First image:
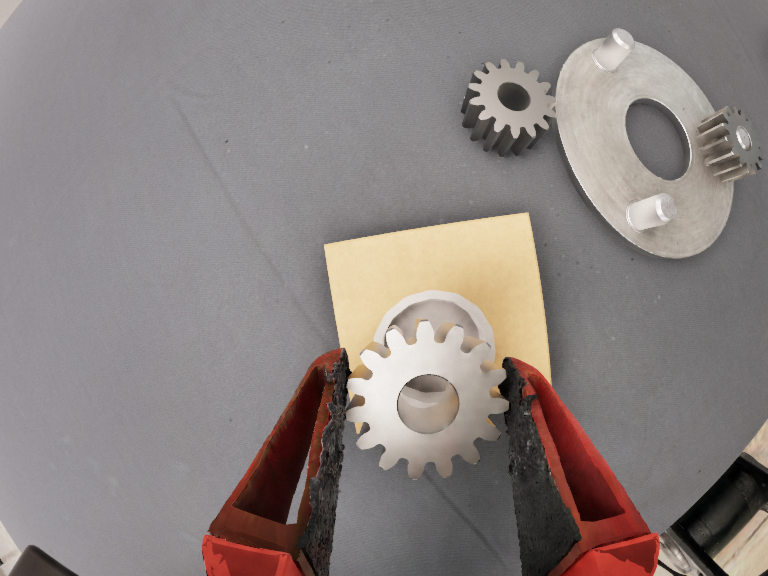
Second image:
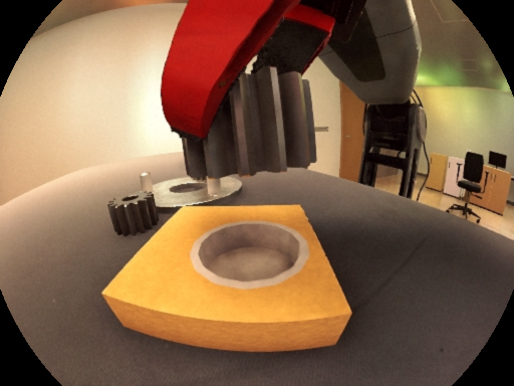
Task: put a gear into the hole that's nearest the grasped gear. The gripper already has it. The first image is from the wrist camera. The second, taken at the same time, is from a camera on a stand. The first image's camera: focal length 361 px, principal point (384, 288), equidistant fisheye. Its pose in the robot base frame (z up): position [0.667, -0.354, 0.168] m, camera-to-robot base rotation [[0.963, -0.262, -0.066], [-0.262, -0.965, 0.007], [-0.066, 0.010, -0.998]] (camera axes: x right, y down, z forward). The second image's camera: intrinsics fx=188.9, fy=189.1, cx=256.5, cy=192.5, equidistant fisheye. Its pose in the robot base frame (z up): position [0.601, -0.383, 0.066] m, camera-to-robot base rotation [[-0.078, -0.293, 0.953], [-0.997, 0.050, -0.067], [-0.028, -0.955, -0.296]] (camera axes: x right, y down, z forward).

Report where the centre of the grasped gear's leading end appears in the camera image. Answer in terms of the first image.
(422, 385)

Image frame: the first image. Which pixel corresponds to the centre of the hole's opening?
(434, 352)

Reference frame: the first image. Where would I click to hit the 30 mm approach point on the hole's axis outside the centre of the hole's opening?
(441, 369)

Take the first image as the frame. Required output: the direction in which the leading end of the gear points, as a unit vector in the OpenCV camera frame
[0.05, 0.07, 1.00]

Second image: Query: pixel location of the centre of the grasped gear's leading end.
(251, 165)

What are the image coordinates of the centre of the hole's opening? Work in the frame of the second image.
(249, 246)

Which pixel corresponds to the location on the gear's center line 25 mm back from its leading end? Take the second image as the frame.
(243, 91)

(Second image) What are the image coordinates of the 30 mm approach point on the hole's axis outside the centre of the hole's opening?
(245, 177)

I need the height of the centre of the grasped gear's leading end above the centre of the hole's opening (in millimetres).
35.7 mm

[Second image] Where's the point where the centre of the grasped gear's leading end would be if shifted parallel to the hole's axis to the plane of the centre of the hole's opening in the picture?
(254, 255)

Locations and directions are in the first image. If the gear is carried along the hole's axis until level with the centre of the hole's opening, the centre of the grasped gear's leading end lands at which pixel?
(419, 361)

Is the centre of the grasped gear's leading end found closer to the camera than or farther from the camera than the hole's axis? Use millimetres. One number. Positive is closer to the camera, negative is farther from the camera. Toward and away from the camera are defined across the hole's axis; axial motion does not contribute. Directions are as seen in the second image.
7.1

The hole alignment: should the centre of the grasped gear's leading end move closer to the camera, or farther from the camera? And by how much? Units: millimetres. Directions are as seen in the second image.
farther, 7.1 mm

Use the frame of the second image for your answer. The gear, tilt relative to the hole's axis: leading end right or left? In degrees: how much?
right, 4°

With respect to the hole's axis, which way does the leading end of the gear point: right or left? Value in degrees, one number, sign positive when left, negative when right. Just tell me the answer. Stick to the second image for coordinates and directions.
-4

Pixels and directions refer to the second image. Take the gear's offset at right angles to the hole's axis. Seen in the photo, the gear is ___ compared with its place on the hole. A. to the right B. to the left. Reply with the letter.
A

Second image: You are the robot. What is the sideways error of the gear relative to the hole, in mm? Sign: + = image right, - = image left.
+2.2 mm

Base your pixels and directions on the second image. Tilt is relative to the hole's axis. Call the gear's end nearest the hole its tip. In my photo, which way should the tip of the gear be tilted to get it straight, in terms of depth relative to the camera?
Away from the camera
